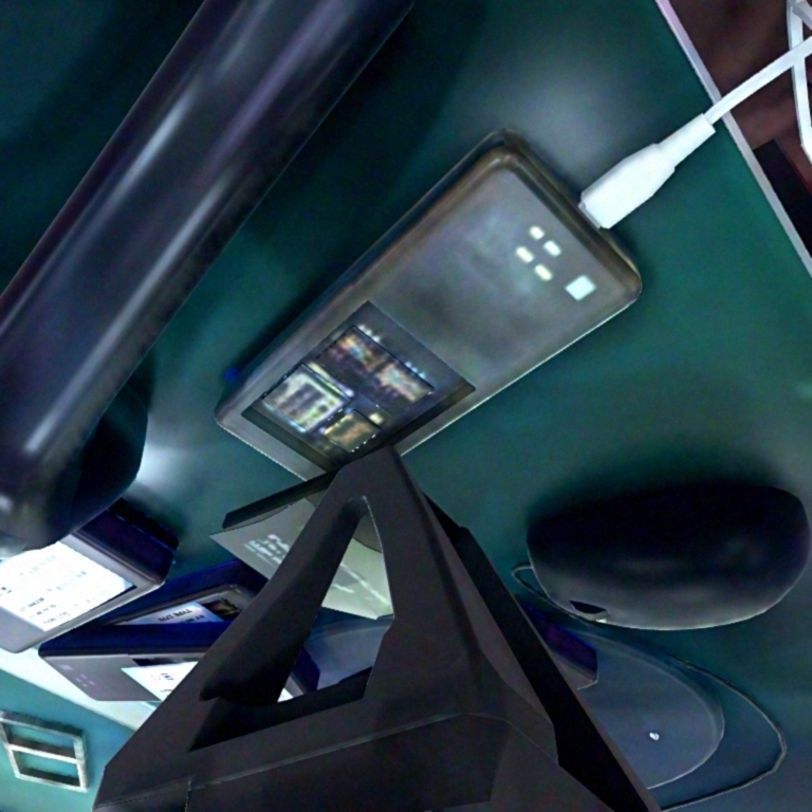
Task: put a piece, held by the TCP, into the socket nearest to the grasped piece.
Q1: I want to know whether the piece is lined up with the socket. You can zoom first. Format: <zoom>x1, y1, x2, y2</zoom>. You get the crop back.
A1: <zoom>100, 210, 530, 640</zoom>
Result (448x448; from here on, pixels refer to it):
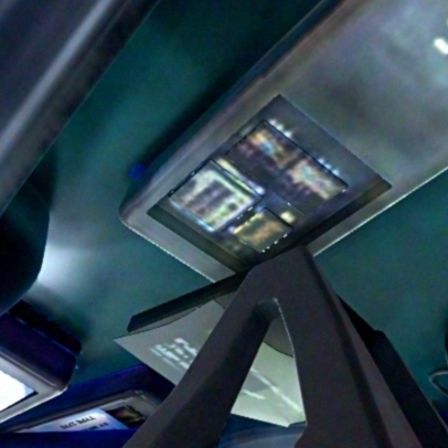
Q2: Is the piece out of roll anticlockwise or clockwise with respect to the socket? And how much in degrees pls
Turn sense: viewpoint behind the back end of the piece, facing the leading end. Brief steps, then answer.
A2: Across its leading end, its midline runs from [205, 284] to [293, 357]
Matched to the socket, that would run from [196, 288] to [302, 354]
So it's rolled about 11° clockwise
So: 11 degrees clockwise
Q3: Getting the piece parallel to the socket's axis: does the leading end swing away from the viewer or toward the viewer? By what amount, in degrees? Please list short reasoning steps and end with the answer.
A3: Leading end at [251, 322]
10 mm back along its center line: [243, 357]
If it were straight, that would be at [243, 356]
The difference has a component of 0.7 px away from the viewer
At about 2.35 px/mm, that's 0.7 / 2.35 = 0.3 mm
Its back end leans asin(0.3 / 10) = 2° that way, so its leading end points toward the viewer
So: 2 degrees away
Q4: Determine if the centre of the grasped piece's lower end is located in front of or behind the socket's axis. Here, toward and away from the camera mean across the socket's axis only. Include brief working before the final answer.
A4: Leading end at [251, 322], socket at [263, 200]
Gap along the axis ≈ 23.0 mm
Pushed straight in, it lands at [267, 254]
Its miss has a component of 51.4 px away from the viewer
Scale that way ≈ 2.62 px/mm
Offset = 51.4 / 2.62 = 19.6 mm
So: behind
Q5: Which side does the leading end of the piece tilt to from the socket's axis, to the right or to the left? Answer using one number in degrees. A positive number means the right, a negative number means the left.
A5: 0
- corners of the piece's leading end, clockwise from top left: [130, 314], [291, 248], [378, 331], [220, 380]
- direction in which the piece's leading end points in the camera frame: [0.13, -0.70, 0.70]
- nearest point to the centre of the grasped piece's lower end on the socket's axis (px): [245, 268]
